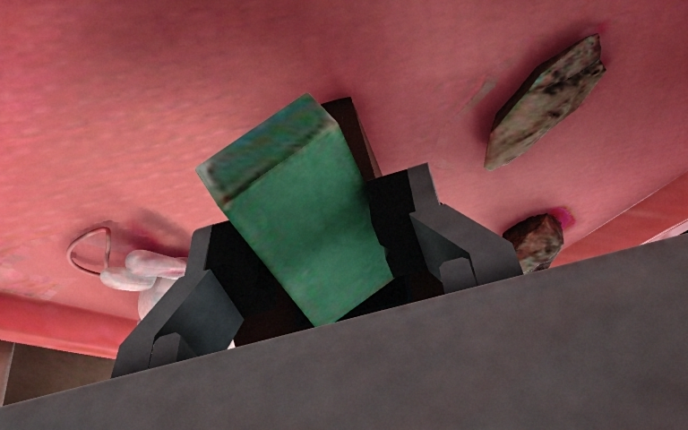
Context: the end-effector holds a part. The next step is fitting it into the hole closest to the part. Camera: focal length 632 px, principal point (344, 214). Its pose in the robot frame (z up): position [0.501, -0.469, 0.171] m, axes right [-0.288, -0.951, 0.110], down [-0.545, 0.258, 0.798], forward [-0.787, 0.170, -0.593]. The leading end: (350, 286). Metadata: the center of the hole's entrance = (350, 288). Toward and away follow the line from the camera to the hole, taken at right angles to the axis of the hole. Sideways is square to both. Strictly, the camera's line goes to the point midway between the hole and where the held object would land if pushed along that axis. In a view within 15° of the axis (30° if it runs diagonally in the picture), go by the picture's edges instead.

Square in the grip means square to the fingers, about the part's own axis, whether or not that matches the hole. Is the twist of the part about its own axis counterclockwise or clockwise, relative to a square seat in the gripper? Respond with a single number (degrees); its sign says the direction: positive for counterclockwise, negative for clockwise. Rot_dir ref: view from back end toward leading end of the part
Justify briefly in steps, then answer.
Across its leading end, its midline runs from (308, 316) to (392, 256)
Square in the fingers, that would run from (302, 298) to (400, 273)
So it's rolled about 25° counterclockwise
So: 25

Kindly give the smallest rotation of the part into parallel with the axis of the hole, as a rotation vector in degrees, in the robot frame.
[0, 0, 0]

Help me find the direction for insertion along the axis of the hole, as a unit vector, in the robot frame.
[-1.00, 0.00, 0.00]

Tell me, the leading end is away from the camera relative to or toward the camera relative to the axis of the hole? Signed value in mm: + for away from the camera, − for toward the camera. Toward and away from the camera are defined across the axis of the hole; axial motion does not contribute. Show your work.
Leading end at (350, 286), hole at (350, 288)
Gap along the axis ≈ 1.1 mm
Pushed straight in, it lands at (351, 288)
Its miss has a component of 0.4 px toward the camera
Scale that way ≈ 3.04 px/mm
Offset = 0.4 / 3.04 = 0.1 mm
So: -0.1

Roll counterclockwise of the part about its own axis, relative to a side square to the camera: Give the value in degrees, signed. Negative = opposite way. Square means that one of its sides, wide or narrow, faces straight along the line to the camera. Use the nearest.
5

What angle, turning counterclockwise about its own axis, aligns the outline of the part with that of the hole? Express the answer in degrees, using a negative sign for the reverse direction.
-27

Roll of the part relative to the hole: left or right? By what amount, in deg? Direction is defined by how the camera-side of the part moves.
Right, 27 deg

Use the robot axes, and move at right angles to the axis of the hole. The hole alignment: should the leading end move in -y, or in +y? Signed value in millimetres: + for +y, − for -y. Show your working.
Move right ≈ -0.3 mm, along [0.00, -0.94, -0.35]
Move away from the camera ≈ 0.1 mm, along [0.00, 0.35, -0.94]
y: -0.3 × -0.94 + 0.1 × 0.35 = 0.3 mm
So: 0.3
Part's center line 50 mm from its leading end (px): (285, 180)
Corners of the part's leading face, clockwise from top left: (297, 300), (379, 241), (405, 272), (320, 334)
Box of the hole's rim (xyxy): [298, 253, 408, 324]
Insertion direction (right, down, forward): [0.29, 0.55, 0.79]
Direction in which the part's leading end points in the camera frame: [0.29, 0.55, 0.79]
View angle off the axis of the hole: 32 deg
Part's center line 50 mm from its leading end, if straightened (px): (286, 180)
